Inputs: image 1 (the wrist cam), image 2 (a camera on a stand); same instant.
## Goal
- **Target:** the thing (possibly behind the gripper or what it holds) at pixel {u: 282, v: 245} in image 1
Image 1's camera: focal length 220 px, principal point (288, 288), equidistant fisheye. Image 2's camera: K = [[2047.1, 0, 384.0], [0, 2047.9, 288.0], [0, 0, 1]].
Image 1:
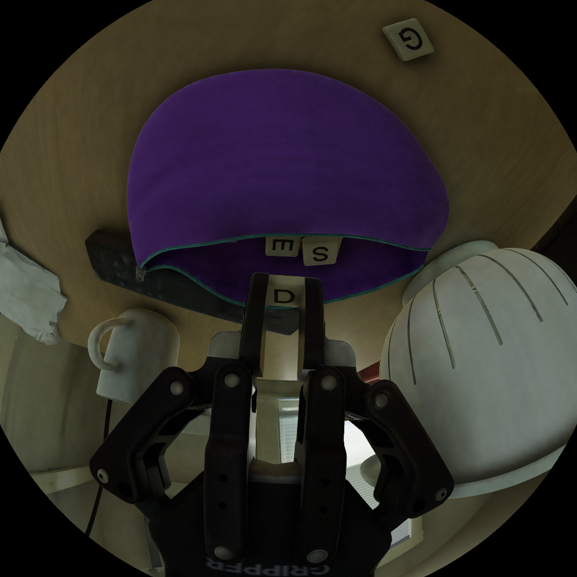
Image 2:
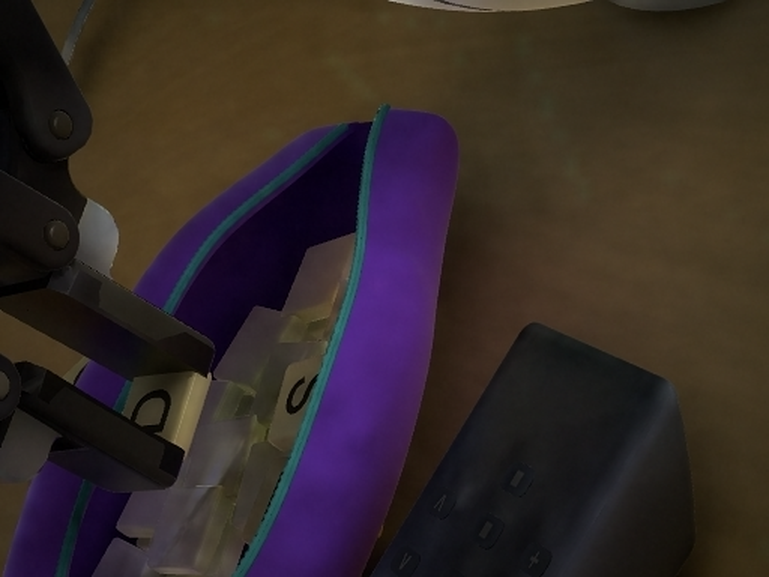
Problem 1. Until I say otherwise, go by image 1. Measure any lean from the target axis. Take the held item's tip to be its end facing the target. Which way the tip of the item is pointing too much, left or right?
It points too much to the right.
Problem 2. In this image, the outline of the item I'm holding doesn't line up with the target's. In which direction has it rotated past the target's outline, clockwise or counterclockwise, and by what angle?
Counterclockwise, 2°.
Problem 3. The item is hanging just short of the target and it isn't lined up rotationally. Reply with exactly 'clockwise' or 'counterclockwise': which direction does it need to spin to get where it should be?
clockwise
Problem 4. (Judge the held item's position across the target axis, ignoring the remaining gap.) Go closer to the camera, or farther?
Farther.
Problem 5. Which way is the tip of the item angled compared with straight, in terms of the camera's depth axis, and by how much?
Toward the camera, 2°
